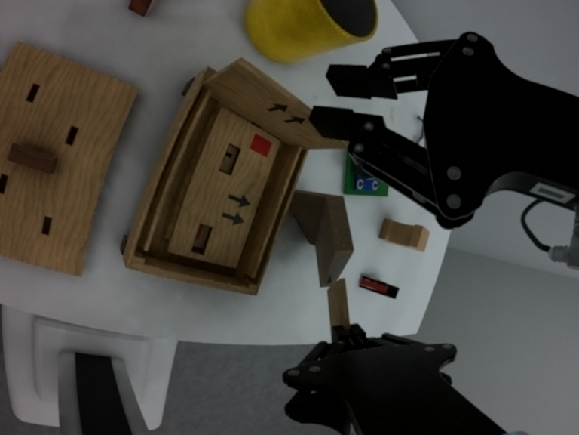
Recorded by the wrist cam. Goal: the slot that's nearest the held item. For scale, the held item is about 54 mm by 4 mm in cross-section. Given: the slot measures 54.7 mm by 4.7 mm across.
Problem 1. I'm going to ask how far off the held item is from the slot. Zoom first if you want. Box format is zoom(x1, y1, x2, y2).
zoom(280, 240, 380, 340)
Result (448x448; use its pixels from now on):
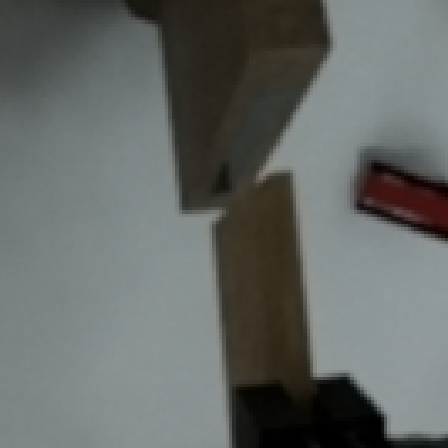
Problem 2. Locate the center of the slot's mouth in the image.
(242, 151)
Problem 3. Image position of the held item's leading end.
(247, 199)
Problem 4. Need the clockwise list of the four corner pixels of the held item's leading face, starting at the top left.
(210, 222), (267, 172), (292, 170), (230, 221)
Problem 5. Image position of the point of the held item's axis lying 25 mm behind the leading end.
(260, 341)
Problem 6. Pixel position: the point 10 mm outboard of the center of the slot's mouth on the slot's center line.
(249, 205)
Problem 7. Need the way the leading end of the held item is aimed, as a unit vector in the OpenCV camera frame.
[-0.06, -0.92, 0.39]
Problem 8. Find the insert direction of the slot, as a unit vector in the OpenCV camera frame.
[-0.07, -0.87, 0.50]
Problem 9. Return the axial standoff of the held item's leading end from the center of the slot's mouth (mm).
9 mm
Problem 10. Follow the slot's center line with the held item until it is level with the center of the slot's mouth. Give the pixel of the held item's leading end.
(240, 151)
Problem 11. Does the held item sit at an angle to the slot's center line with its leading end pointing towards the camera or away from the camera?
Towards
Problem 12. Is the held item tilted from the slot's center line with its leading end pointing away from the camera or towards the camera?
Towards
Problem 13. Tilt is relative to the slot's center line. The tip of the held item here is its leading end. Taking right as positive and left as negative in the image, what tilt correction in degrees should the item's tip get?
-2°
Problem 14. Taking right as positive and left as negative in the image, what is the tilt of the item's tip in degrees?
2°
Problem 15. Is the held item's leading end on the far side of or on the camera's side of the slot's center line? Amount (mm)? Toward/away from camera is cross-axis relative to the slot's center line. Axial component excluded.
0 mm
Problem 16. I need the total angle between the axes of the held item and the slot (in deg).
7 degrees
